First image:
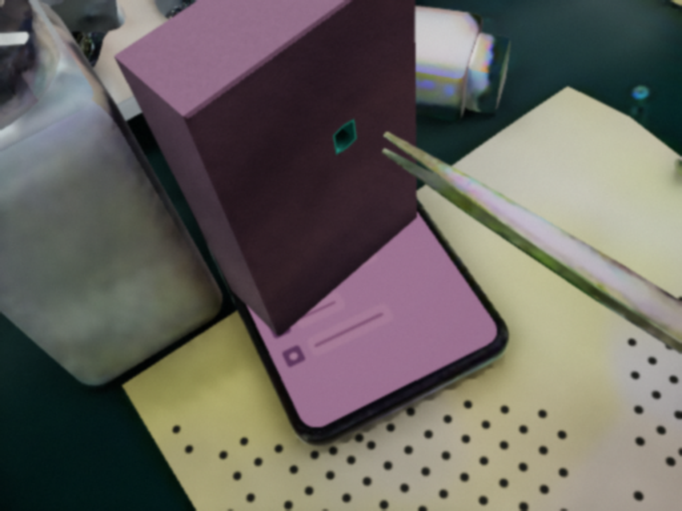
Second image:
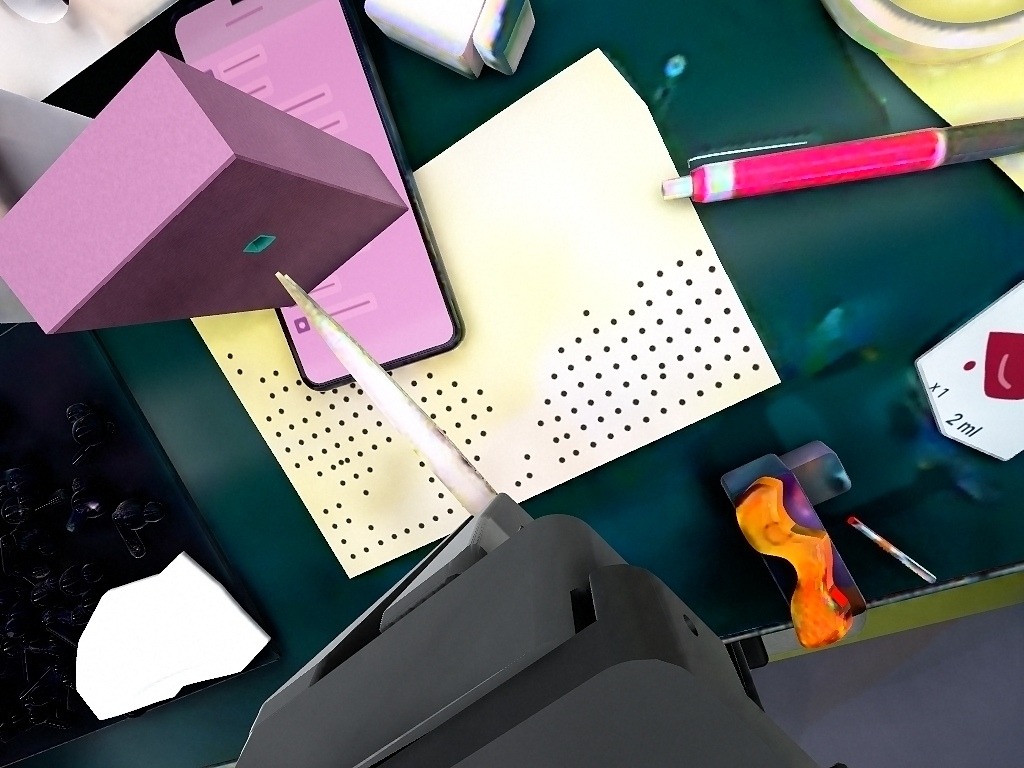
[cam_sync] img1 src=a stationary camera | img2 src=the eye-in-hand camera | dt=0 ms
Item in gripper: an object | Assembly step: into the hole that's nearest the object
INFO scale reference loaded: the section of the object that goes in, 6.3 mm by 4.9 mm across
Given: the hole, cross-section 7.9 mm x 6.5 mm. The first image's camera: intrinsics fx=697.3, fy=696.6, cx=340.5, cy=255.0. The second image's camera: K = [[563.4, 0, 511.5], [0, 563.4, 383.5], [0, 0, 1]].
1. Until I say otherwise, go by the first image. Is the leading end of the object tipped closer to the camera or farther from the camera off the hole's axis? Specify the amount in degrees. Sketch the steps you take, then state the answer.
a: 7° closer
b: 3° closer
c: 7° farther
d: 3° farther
Leading end at (384, 141)
50 mm back along its center line: (556, 250)
If it were straight, that would be at (545, 261)
The difference has a component of 2.6 px farther from the camera
At about 1.0 px/mm, that's 2.6 / 1.0 = 2.6 mm
Its rear end leans asin(2.6 / 50) = 3° that way, so its leading end points closer to the camera
=> b
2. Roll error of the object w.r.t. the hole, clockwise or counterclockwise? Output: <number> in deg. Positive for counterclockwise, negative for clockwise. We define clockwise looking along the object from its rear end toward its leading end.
-12
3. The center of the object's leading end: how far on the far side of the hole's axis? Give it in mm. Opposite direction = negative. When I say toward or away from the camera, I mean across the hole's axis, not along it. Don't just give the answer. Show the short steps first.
The first image: leading end at (384, 141), hole at (345, 136)
The second image: leading end at (280, 274), hole at (259, 243)
Let g be the gap along the axis, d the offset away from the first image's camera, and s the offset downward in the first image
s ≈ -5.0 mm
In the first image it looks 8.6 mm out along the axis: 0.86 g + 0.52 d + 0.01 s = 8.6
In the second image it looks -0.3 mm across the axis (right is positive): 0.81 d - 0.58 s = -0.3
Solving: g = 12.4 mm, d = -4.0 mm
=> -4.0
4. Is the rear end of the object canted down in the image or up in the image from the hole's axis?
Up
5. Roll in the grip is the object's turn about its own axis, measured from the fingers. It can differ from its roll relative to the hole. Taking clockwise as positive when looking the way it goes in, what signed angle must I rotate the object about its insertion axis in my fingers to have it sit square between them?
-12°
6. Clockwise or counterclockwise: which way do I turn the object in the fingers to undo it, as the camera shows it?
counterclockwise
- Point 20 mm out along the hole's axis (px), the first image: (399, 178)
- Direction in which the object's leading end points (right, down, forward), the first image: [-0.74, -0.54, 0.39]
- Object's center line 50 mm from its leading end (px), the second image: (399, 408)
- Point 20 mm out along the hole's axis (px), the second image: (301, 300)
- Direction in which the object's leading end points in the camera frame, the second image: [-0.65, -0.76, -0.06]
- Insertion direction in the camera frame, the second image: [-0.58, -0.81, -0.07]
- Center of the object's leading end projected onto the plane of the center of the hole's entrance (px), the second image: (253, 237)
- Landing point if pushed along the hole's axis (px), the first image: (350, 116)
